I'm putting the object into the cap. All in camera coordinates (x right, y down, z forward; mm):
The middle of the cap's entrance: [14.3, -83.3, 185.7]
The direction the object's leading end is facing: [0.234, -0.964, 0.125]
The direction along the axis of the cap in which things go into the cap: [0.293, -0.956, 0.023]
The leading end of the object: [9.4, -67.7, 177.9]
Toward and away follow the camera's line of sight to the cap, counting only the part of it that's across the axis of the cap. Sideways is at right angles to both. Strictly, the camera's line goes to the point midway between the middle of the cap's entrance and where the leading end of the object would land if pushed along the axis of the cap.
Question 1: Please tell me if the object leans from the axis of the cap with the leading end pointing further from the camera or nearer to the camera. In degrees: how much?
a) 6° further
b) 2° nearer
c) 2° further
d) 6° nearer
a

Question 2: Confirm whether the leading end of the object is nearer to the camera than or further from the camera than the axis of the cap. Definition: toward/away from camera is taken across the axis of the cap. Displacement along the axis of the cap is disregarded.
Nearer

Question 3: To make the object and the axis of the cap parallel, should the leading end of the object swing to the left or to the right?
Right
